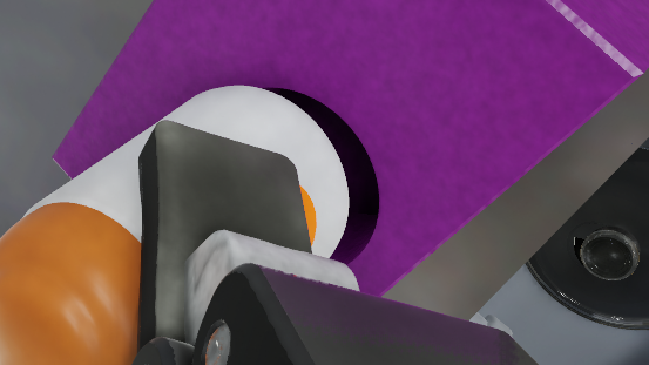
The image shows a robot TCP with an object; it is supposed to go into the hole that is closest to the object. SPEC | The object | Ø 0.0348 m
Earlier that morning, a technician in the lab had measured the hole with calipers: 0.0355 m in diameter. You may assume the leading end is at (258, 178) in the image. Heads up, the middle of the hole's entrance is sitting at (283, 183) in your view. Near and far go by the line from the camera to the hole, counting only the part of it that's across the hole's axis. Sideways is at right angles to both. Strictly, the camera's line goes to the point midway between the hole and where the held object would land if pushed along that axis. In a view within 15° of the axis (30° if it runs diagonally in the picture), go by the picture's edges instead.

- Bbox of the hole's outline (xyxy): [199, 87, 378, 275]
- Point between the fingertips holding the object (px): (164, 229)

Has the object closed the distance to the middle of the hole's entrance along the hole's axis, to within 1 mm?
No
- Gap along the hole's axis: 9.3 mm
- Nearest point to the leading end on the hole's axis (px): (257, 203)
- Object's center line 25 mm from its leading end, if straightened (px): (175, 236)

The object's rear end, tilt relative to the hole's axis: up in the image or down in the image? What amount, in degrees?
1° down

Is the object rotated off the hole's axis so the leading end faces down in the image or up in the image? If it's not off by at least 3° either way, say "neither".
neither

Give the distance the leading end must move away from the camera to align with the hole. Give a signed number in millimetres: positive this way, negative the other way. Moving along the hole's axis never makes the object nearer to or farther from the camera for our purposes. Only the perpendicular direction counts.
3.4

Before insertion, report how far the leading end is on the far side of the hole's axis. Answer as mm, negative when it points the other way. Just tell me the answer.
-3.4

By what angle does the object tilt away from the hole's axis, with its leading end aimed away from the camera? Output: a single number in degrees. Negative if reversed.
0
